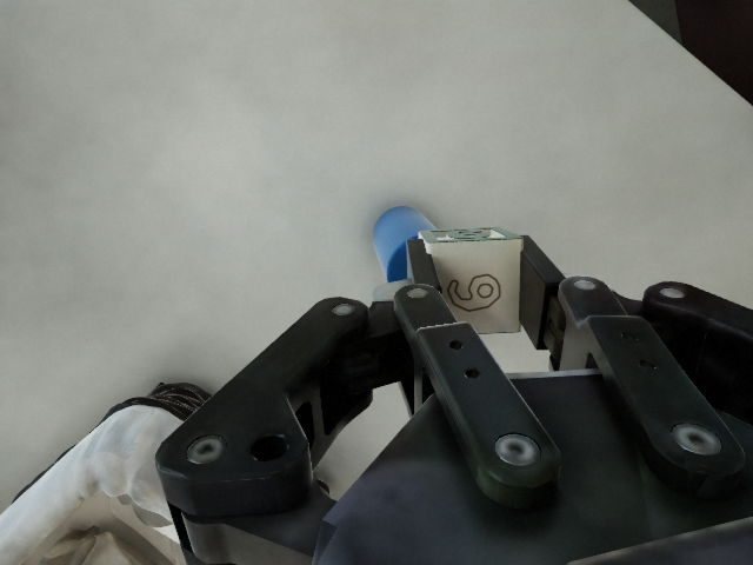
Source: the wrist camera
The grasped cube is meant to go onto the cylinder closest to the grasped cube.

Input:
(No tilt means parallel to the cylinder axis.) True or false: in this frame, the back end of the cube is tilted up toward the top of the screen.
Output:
True

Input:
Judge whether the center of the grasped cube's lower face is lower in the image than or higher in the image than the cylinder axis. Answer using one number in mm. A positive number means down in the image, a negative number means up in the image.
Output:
-3

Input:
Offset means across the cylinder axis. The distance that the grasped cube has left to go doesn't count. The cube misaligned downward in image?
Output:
No

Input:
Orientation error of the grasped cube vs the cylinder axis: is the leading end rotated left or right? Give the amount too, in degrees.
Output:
5° right

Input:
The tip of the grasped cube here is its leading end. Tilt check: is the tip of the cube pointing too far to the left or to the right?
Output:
right

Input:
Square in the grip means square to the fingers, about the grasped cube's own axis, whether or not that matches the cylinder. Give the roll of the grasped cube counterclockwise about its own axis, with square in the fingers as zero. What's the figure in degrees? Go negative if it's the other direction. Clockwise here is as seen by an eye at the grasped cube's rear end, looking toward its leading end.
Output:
0

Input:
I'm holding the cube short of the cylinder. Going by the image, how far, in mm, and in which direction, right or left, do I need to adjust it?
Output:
12 mm, left

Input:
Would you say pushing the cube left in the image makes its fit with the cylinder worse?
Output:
No
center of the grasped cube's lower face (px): (458, 269)
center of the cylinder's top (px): (424, 272)
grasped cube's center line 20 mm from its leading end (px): (469, 281)
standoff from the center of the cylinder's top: 6 mm
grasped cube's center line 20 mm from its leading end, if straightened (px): (474, 287)
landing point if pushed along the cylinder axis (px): (454, 264)
